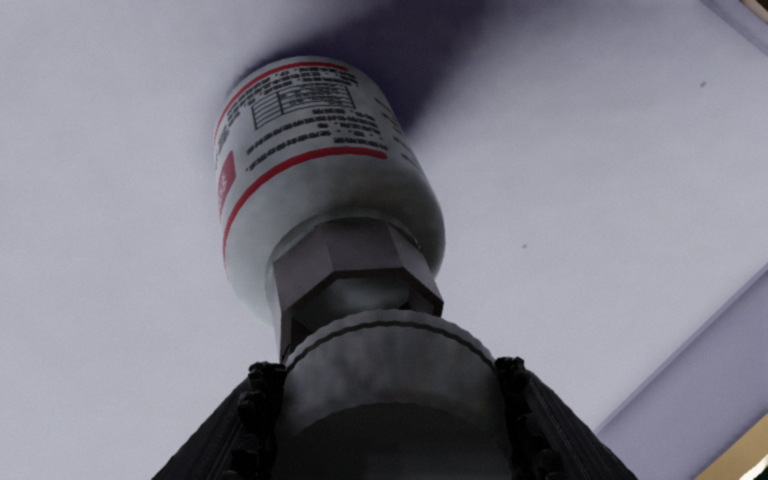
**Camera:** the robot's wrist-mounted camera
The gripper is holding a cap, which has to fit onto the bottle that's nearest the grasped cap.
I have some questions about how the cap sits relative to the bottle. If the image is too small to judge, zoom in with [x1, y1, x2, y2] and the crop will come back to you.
[210, 150, 540, 480]
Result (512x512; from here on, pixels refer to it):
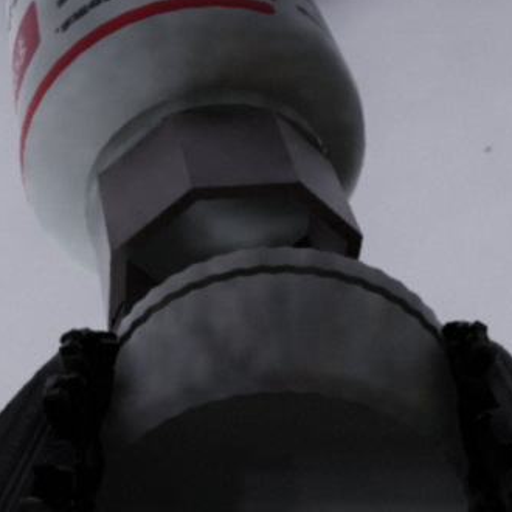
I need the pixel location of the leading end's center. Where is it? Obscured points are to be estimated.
(281, 388)
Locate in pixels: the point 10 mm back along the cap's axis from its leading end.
(281, 477)
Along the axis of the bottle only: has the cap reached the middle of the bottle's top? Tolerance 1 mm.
No
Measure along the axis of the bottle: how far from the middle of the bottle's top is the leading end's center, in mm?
11.2 mm
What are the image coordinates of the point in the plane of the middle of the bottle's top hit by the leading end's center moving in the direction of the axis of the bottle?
(253, 297)
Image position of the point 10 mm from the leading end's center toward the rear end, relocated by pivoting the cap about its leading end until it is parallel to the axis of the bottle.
(310, 483)
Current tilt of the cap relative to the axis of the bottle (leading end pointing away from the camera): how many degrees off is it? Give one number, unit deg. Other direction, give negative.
+8.4
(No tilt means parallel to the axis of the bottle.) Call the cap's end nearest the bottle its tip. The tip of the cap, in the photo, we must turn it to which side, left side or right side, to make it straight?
left
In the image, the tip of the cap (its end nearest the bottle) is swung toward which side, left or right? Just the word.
right
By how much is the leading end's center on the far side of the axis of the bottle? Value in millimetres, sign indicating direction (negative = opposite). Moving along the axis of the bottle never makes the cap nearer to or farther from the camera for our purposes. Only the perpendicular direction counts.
+2.2
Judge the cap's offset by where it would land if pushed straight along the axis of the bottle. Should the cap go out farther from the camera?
No
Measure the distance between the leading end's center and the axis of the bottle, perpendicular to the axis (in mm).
2.5
